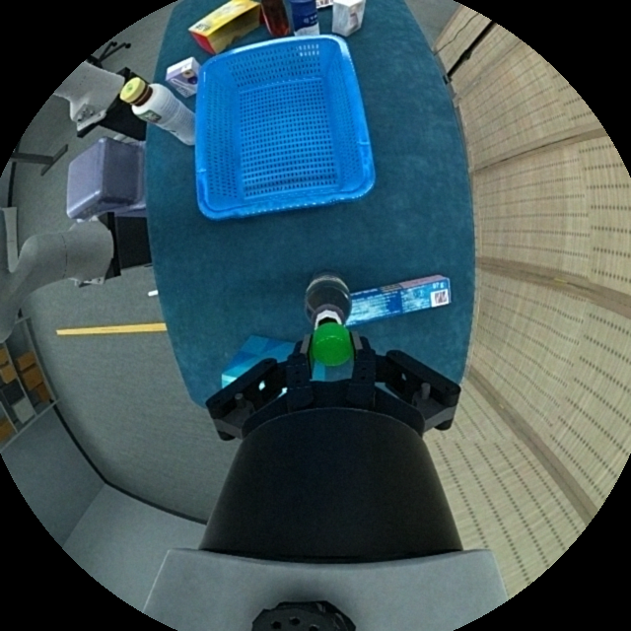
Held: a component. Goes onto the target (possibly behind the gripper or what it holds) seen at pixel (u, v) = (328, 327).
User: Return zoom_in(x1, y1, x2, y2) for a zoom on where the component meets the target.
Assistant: zoom_in(280, 290, 380, 390)
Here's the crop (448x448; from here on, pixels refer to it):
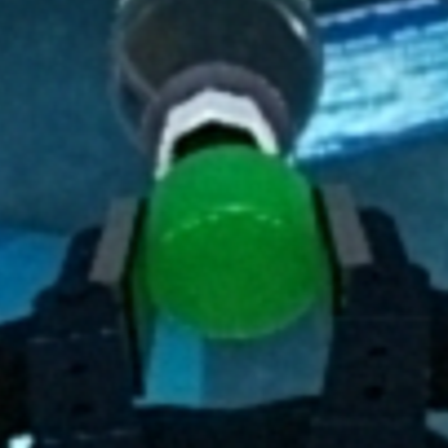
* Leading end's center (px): (231, 213)
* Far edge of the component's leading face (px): (232, 274)
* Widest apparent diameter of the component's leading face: 164 px
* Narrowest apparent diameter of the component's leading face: 128 px
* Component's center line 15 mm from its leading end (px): (233, 264)
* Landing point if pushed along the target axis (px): (229, 168)

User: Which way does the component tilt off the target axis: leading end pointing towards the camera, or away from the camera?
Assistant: Towards
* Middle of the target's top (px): (217, 168)
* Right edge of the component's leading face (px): (313, 209)
